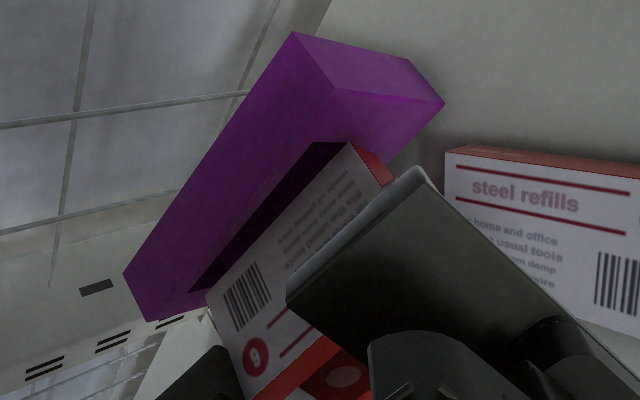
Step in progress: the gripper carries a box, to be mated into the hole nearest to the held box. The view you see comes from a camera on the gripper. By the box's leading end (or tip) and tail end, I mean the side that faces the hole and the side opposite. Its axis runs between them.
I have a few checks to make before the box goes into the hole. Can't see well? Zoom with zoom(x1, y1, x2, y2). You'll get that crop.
zoom(120, 70, 450, 400)
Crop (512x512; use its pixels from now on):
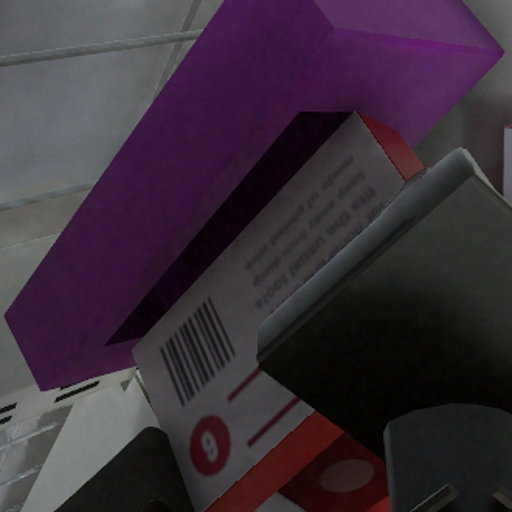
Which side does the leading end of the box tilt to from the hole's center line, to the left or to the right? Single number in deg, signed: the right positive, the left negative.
4.3
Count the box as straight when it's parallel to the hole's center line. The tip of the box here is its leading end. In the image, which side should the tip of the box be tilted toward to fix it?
Left
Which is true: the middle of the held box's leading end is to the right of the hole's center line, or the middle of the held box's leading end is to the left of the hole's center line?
Right
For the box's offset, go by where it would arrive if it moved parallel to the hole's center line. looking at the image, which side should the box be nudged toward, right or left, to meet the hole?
left
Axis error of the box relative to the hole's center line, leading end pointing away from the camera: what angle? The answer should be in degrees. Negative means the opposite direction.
14.7
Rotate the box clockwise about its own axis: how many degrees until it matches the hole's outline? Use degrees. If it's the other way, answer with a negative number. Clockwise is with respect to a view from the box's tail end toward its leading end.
-9.9
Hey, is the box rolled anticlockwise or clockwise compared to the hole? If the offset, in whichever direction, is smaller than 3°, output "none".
Clockwise
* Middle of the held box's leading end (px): (258, 245)
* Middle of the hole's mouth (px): (222, 238)
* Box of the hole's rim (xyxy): [102, 111, 359, 347]
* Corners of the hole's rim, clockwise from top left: (299, 111), (359, 112), (165, 331), (102, 347)
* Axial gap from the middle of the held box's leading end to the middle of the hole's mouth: 4.9 mm
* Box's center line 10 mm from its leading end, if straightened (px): (286, 288)
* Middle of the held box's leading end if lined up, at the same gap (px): (235, 258)
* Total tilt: 15.3°
